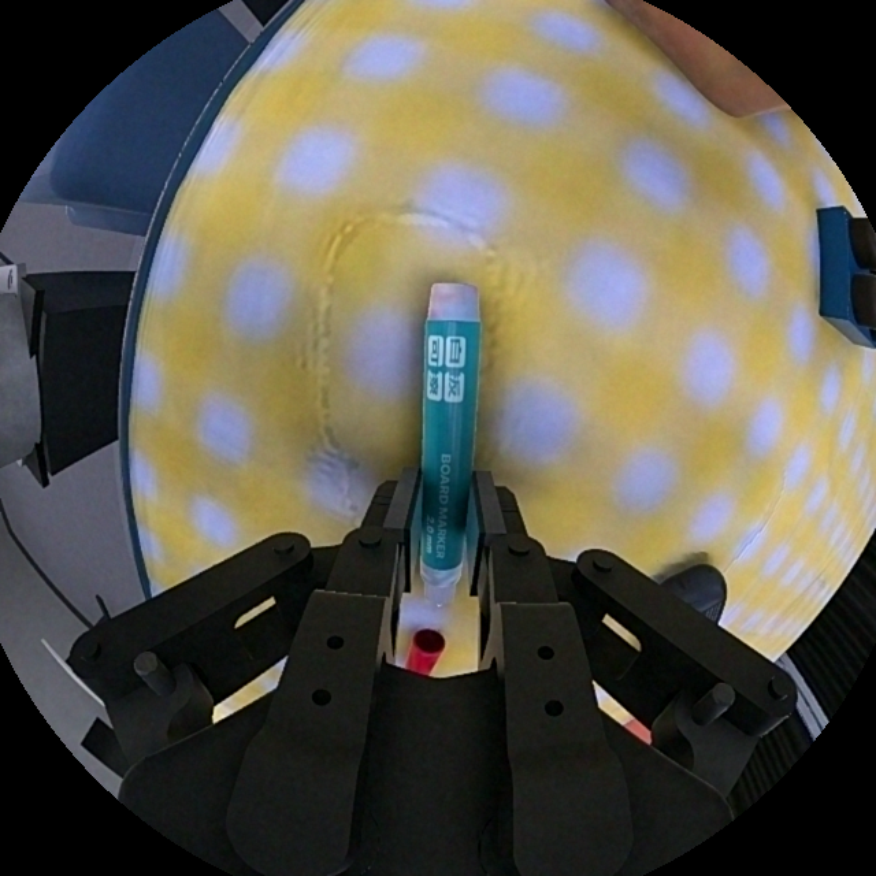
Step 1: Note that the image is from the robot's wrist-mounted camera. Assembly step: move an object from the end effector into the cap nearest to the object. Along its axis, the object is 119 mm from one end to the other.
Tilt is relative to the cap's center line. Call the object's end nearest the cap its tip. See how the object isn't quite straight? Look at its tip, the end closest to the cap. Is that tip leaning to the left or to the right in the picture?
Right
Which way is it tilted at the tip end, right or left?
right
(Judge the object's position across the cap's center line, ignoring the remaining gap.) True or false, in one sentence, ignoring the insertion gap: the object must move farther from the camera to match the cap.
True, it must move farther from the camera.
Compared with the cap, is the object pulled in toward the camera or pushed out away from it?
Pulled in
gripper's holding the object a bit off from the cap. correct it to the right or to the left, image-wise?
to the right
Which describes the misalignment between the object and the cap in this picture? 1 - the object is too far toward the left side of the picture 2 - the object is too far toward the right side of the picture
1
